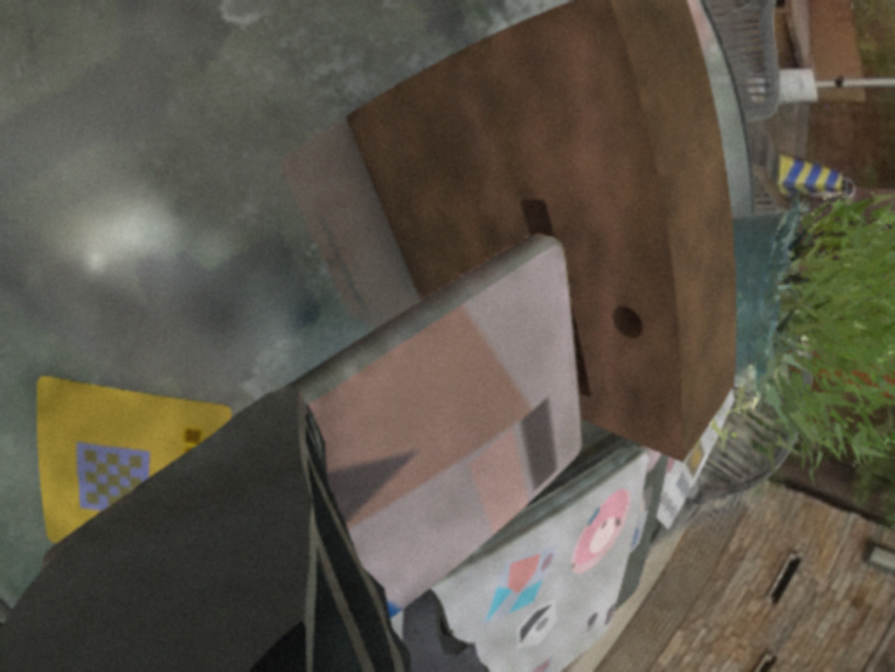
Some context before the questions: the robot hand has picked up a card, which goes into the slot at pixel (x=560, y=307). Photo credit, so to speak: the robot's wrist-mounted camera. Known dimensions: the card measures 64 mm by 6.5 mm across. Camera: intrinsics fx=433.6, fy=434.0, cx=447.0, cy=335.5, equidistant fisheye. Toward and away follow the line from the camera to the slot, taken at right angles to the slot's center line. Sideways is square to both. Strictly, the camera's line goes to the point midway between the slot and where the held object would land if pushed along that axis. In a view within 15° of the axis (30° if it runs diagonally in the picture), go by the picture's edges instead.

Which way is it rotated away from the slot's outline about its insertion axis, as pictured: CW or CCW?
CW

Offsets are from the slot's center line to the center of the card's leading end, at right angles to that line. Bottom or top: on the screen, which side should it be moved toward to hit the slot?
top

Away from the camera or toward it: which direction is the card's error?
Toward the camera.

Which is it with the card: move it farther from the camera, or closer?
Move it farther from the camera, 18.8 mm.

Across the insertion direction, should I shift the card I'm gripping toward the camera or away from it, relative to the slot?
I should shift it away from the camera.
